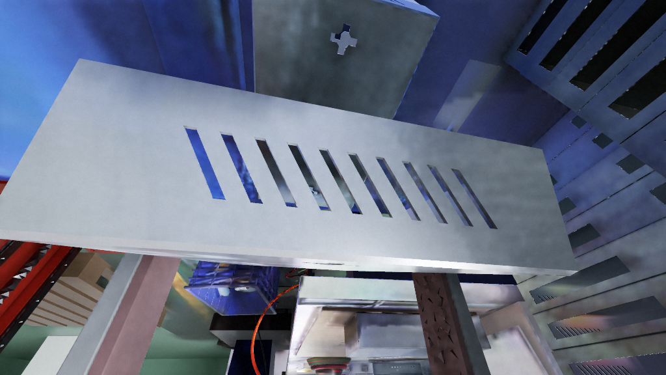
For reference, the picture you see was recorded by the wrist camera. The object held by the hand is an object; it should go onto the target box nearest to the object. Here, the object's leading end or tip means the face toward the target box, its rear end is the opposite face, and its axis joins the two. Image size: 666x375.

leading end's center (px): [306, 210]
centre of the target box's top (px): [321, 136]
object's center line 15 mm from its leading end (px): [304, 239]
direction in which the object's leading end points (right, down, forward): [0.05, -0.94, 0.34]
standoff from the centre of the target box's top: 66.4 mm
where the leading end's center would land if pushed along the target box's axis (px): [311, 135]
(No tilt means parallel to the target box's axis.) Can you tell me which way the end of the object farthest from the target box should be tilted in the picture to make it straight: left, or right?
Right
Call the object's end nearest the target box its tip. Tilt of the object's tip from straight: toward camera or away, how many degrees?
Toward, 23°
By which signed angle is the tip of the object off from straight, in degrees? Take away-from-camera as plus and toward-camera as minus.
-23°
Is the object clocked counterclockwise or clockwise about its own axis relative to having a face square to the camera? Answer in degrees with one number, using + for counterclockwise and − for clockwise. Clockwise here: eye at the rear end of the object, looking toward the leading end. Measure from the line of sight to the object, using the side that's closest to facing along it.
-6
